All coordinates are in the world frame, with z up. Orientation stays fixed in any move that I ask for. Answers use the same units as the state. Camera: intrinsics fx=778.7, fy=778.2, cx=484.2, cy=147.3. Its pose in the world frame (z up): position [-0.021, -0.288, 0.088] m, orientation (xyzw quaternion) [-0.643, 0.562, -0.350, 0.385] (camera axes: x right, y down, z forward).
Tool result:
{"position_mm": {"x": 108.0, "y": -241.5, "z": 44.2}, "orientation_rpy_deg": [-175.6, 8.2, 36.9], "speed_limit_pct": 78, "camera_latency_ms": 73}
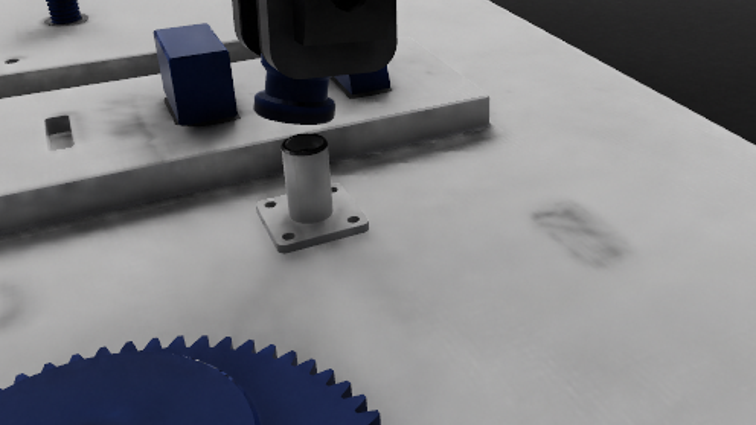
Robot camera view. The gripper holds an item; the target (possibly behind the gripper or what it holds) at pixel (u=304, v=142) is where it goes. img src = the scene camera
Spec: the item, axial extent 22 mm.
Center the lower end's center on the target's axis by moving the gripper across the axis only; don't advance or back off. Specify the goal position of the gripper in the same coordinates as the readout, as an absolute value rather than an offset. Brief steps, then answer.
Now at {"x": 108.0, "y": -241.5, "z": 44.2}
Move by {"x": -2.0, "y": -2.2, "z": 0.0}
x: 108.0 - 2.0 = 106.0
y: -241.5 - 2.2 = -243.7
z: 44.2 + 0.0 = 44.2
So: {"x": 106.0, "y": -243.7, "z": 44.2}
